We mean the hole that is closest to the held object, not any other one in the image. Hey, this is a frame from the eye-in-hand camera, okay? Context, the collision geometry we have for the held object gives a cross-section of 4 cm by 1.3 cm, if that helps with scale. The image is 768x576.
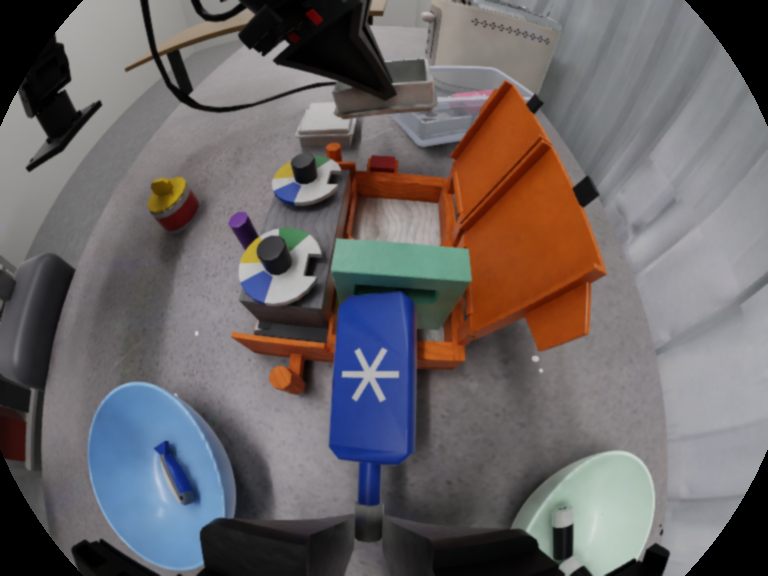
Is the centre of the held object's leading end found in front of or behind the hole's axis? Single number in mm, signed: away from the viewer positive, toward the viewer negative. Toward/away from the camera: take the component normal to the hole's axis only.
0.5
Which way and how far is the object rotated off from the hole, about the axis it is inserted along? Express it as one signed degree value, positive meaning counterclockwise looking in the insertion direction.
+18.8°
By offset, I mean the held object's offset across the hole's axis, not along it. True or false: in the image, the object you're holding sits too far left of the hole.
True
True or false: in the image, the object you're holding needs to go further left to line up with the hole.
False
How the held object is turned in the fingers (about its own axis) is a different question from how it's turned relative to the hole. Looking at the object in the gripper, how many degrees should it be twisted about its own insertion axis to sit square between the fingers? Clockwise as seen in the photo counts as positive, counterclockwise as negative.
19.2°
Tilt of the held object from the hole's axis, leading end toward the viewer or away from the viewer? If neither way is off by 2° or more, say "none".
none
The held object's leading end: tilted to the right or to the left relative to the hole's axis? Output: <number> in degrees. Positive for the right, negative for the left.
-1.7
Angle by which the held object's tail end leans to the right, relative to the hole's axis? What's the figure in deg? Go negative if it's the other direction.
1.7
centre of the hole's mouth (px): [395, 295]
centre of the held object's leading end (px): [377, 296]
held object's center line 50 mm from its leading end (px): [373, 392]
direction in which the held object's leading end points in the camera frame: [0.03, -0.91, 0.42]
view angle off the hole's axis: 64.9°
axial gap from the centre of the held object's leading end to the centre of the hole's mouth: 1.3 mm
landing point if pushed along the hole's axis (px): [377, 294]
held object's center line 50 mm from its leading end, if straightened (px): [370, 392]
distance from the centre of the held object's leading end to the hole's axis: 9.5 mm
